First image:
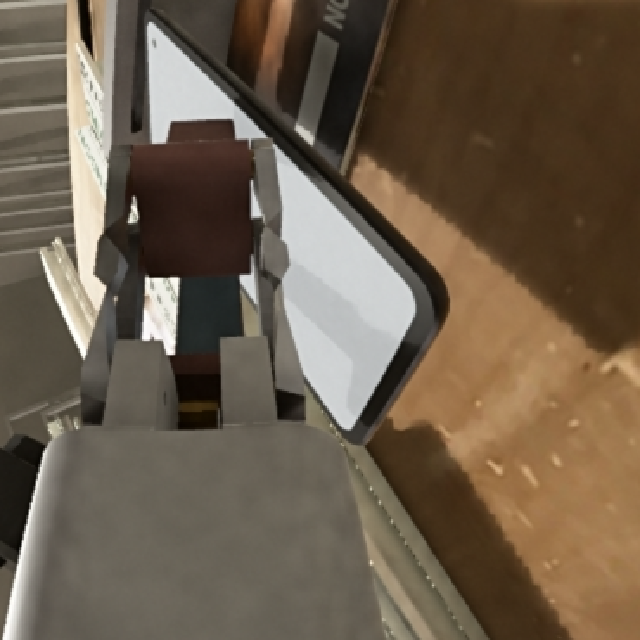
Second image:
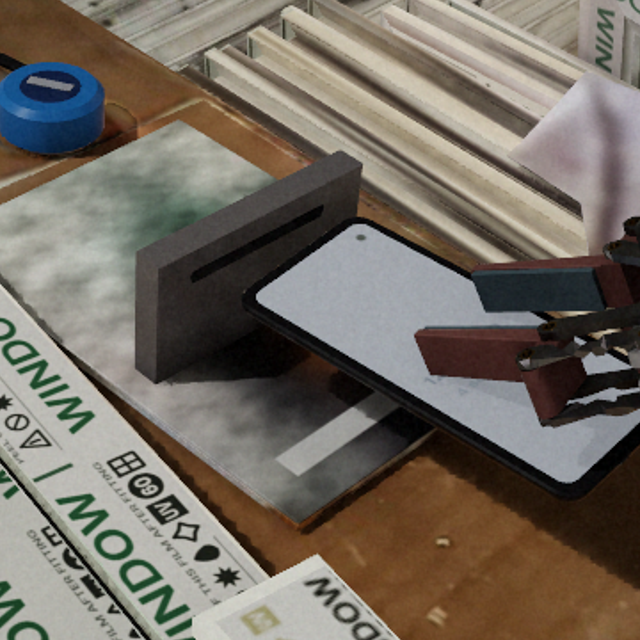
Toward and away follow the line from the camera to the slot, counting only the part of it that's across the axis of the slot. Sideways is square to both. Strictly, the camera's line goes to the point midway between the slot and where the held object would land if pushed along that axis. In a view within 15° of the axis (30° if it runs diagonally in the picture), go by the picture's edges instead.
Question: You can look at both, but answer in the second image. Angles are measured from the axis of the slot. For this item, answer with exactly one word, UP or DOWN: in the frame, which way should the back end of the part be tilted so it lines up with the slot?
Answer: DOWN
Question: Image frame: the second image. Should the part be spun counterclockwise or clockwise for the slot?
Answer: Clockwise
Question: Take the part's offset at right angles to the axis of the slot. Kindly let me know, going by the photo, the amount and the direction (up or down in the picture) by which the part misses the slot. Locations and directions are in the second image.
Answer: Up, 3.9 mm
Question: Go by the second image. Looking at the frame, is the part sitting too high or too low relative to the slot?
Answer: Too high
